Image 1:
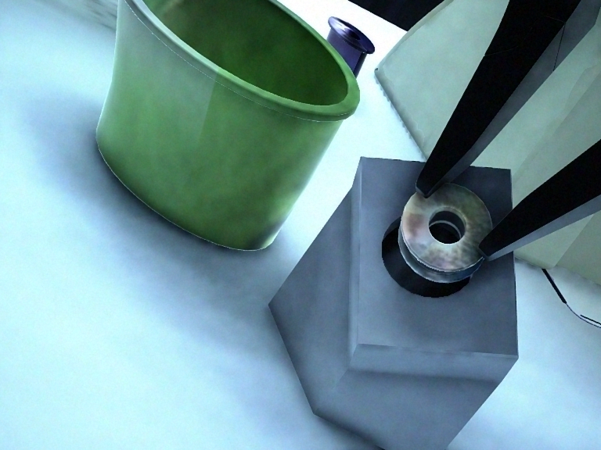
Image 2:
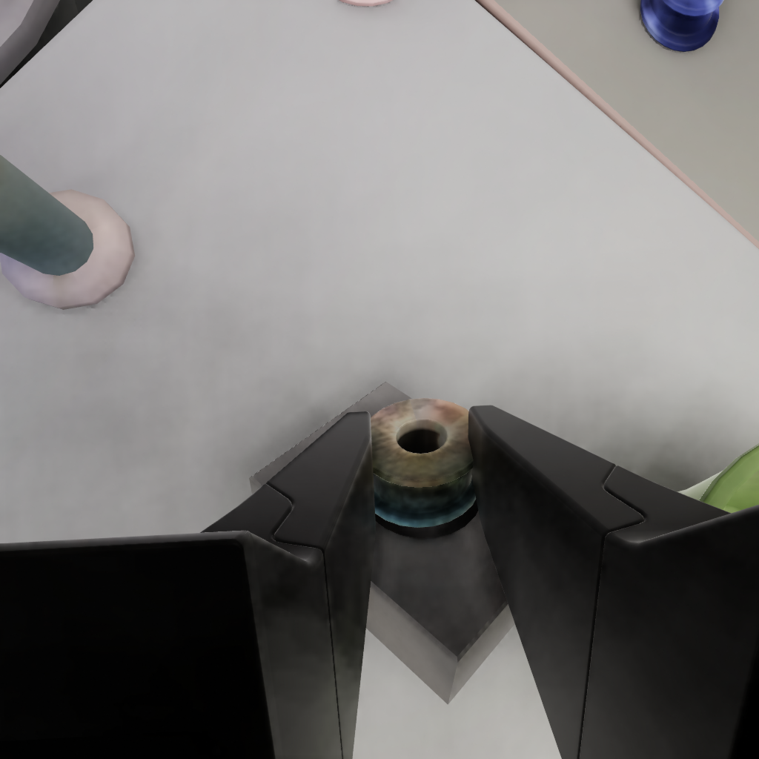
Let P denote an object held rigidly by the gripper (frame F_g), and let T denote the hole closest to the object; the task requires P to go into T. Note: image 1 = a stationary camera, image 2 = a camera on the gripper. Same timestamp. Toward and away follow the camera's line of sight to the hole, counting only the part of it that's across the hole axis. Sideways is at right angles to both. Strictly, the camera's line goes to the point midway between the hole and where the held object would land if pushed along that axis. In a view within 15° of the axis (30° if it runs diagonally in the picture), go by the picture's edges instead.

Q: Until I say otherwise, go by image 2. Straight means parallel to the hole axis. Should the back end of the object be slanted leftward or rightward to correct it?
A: It should be slanted rightward.

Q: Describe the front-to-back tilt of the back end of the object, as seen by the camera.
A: Leaning away from the camera

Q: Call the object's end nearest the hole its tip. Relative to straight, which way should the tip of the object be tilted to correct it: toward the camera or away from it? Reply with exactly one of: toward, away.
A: away

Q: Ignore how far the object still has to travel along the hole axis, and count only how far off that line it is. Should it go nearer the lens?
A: No
